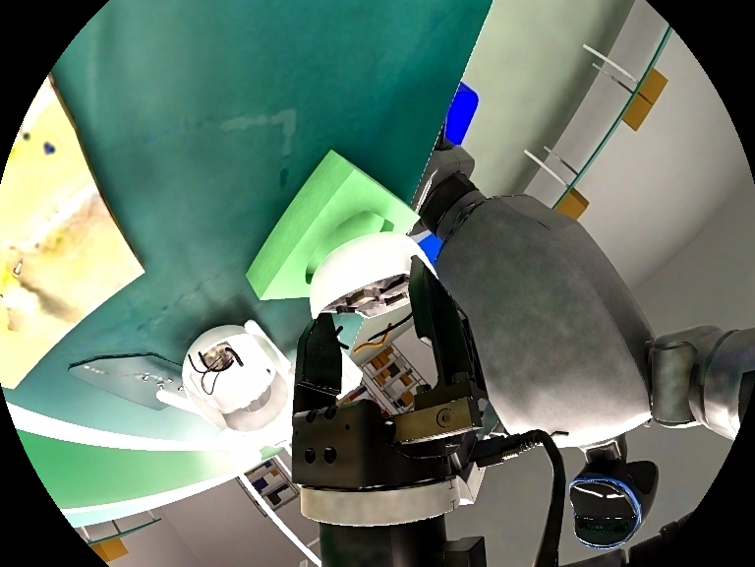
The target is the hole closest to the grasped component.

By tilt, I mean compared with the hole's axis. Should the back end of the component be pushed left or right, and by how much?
Right, 20°
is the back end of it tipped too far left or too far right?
left
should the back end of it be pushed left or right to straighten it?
right
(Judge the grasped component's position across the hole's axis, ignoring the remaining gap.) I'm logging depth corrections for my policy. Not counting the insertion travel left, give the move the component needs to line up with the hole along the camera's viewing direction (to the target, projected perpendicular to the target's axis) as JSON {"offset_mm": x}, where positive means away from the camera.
{"offset_mm": 24.8}
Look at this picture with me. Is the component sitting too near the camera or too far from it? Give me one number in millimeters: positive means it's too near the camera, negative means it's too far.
+24.8 mm
